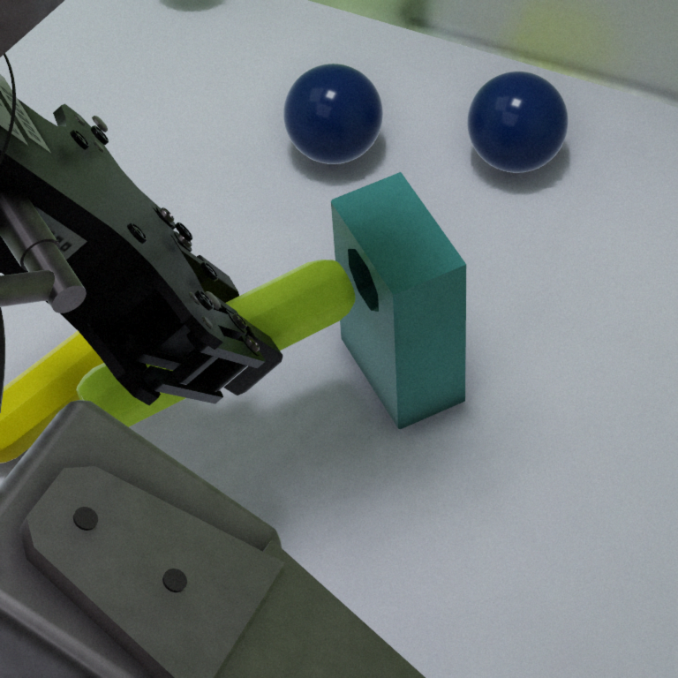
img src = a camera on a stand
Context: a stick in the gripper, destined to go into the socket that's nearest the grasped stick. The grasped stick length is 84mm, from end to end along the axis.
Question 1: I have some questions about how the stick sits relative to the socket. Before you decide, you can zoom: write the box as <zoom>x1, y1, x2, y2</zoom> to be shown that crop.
<zoom>210, 170, 420, 380</zoom>
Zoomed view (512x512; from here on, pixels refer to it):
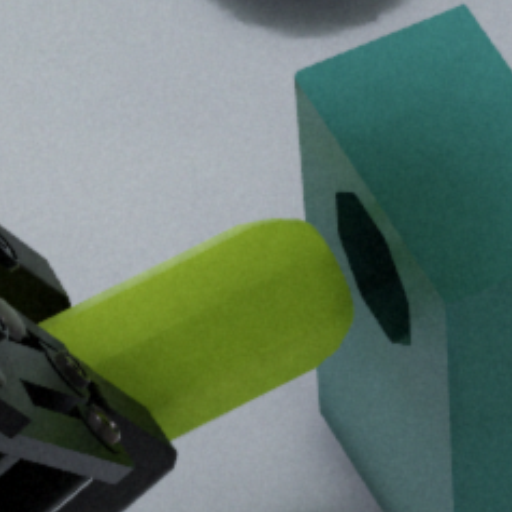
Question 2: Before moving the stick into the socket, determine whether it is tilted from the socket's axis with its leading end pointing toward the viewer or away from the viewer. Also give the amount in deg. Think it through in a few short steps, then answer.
If it were straight, the stick would be seen about 76° from end-on
It's seen about 77° from end-on
Its rear end leans 77 - 76 = 1° away from the viewer, so its leading end points toward the viewer
So: toward, 1°
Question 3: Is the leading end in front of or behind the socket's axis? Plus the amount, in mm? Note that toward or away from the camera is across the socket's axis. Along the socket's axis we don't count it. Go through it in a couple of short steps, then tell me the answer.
Leading end at (327, 270), socket at (373, 268)
Gap along the axis ≈ 4.6 mm
Pushed straight in, it lands at (362, 256)
Its miss has a component of 5.5 px away from the viewer
Scale that way ≈ 2.14 px/mm
Offset = 5.5 / 2.14 = 2.6 mm
So: behind, 2.6 mm
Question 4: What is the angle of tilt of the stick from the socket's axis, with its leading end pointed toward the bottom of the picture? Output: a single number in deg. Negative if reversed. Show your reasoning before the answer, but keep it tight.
Leading end at (327, 270)
20 mm back along its center line: (182, 343)
If it were straight, that would be at (178, 332)
The difference has a component of 11.7 px toward the bottom of the picture
At about 8.39 px/mm, that's 11.7 / 8.39 = 1.4 mm
Its rear end leans asin(1.4 / 20) = 4° that way, so its leading end points toward the top of the picture
So: -4
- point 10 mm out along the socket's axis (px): (298, 299)
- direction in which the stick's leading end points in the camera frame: [0.87, -0.44, 0.22]
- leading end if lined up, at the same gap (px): (338, 282)
